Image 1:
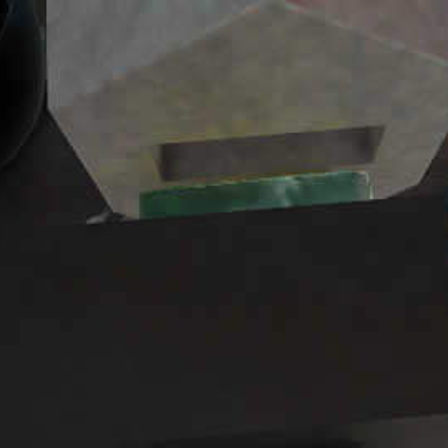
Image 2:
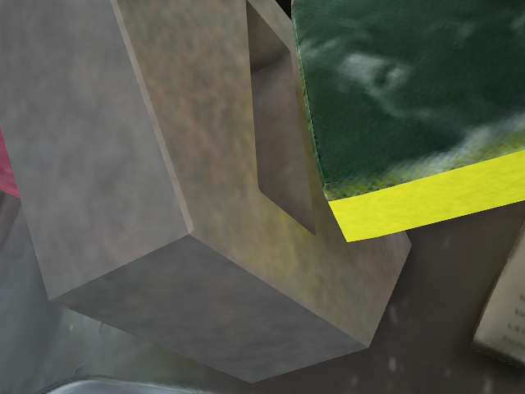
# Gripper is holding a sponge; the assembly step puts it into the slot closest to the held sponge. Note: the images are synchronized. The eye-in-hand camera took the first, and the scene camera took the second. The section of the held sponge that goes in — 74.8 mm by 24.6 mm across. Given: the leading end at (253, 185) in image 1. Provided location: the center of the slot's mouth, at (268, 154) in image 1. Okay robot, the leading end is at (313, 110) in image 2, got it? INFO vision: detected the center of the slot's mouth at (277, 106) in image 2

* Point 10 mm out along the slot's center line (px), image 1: (272, 181)
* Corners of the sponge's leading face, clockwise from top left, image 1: (137, 188), (367, 167), (353, 182), (149, 202)
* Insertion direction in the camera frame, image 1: [-0.11, -0.96, 0.25]
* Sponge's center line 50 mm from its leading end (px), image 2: (503, 49)
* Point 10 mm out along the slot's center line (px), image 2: (307, 89)
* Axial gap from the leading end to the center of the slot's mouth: 10 mm
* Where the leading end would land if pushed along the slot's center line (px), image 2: (283, 126)
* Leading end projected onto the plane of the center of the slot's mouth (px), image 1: (250, 159)

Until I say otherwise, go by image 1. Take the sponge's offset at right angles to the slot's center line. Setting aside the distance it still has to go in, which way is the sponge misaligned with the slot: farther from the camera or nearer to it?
Farther

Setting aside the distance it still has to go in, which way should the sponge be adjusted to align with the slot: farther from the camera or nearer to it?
Nearer

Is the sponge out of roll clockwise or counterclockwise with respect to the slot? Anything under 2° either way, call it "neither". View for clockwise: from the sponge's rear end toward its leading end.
neither

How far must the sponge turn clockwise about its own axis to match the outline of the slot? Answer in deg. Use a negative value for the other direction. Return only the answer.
-1

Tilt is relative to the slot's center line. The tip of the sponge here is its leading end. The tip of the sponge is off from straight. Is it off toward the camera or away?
toward

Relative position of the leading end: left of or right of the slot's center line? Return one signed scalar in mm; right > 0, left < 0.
-6

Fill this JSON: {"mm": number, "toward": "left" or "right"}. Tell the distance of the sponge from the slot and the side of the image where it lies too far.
{"mm": 6, "toward": "left"}

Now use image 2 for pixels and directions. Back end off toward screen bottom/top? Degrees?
Toward screen bottom, 11°

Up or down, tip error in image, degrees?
Up 11°

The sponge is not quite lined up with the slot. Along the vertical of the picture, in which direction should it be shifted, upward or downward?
Upward

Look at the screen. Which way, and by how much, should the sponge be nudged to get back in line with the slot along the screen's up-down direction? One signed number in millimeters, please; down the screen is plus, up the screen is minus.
-6 mm
